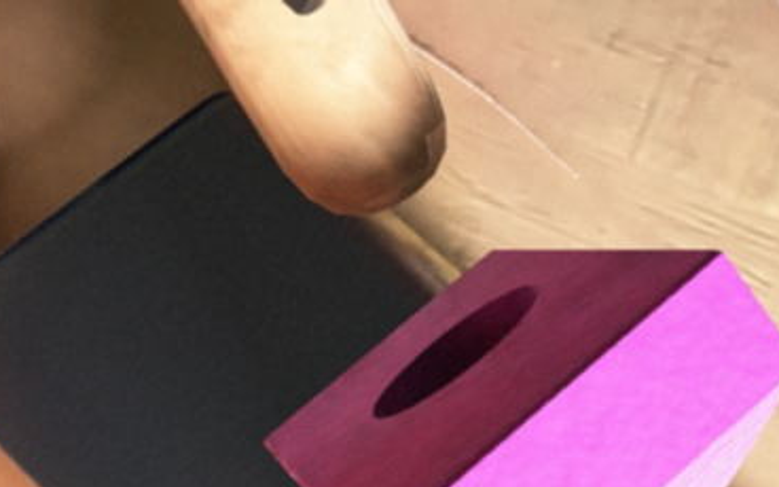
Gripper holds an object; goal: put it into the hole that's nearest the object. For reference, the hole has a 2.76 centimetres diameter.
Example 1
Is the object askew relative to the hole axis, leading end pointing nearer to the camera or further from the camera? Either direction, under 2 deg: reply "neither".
Further
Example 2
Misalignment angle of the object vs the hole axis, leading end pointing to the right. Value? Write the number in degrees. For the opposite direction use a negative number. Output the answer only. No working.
-6
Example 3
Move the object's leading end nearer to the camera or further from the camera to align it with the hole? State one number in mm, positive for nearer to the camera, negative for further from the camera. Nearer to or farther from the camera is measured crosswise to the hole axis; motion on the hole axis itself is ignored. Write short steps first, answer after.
Leading end at (402, 197), hole at (454, 350)
Gap along the axis ≈ 20.0 mm
Pushed straight in, it lands at (494, 316)
Its miss has a component of 2.3 px further from the camera
Scale that way ≈ 1.54 px/mm
Offset = 2.3 / 1.54 = 1.5 mm
Answer: 1.5
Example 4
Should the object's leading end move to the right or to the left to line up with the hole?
Left
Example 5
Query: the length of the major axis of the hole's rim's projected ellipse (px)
210 px
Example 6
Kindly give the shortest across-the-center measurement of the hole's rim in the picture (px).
44 px
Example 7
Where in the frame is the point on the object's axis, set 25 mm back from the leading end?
(296, 24)
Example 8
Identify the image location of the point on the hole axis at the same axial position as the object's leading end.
(360, 231)
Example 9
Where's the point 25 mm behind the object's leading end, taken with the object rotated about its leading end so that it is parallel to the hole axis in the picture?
(278, 37)
